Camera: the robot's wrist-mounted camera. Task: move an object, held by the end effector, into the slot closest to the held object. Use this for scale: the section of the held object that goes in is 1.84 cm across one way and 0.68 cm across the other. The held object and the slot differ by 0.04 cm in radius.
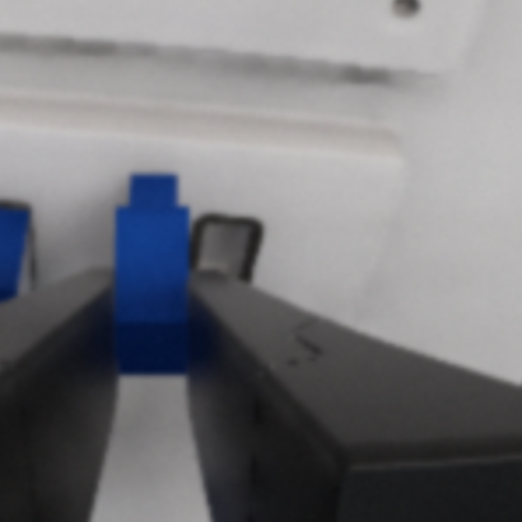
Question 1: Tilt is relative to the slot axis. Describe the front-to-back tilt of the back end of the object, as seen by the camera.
Leaning toward the camera
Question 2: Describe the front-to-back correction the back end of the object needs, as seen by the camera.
Leaning away from the camera
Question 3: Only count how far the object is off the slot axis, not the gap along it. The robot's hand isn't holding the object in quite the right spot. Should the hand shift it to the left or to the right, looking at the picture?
It should shift it to the right.
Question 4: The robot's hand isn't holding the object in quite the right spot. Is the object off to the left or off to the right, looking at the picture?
It's off to the left.
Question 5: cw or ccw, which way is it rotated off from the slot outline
ccw
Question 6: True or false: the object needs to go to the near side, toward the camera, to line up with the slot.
False
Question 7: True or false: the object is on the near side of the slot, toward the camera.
True
